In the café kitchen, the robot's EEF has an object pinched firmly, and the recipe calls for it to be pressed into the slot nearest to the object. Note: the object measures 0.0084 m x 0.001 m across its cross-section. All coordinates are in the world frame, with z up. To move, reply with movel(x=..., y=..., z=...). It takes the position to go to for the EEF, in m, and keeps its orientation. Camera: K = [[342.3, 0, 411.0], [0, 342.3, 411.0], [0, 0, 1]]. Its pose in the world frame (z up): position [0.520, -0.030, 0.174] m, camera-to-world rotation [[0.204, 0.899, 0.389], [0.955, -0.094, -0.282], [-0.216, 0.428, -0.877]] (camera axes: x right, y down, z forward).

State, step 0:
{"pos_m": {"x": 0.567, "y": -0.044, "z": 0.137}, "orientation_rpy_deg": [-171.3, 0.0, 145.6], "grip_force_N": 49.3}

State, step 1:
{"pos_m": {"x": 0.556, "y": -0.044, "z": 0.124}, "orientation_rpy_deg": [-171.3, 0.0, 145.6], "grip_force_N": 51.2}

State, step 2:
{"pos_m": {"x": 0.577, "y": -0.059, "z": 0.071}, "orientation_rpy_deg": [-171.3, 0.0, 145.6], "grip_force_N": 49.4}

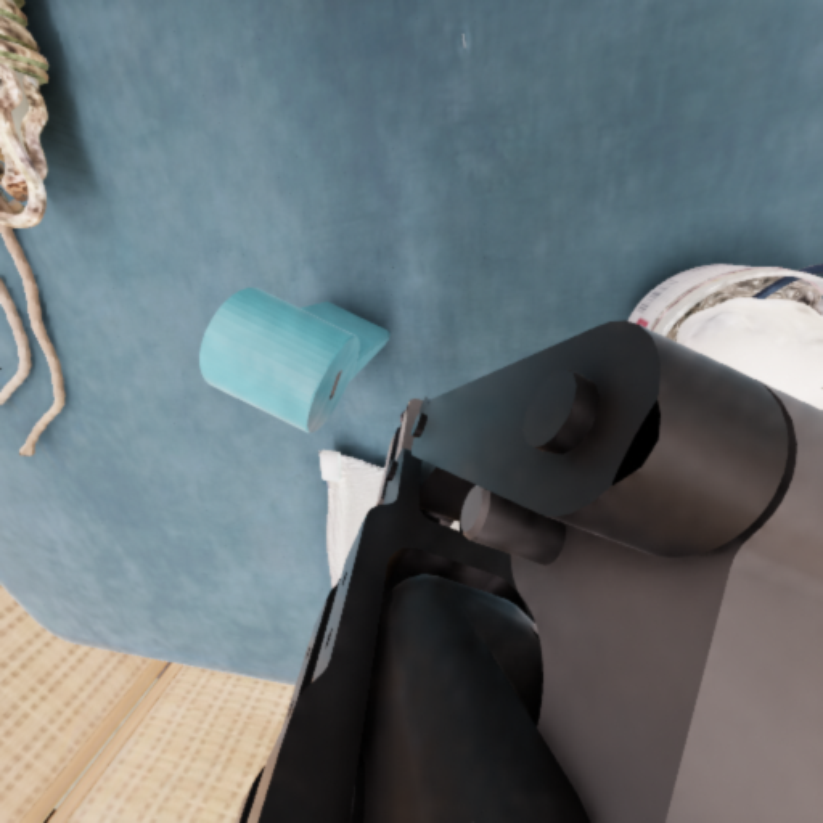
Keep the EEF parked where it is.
movel(x=0.577, y=-0.059, z=0.071)

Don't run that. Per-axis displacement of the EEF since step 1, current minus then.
{"x": 0.021, "y": -0.015, "z": -0.053}
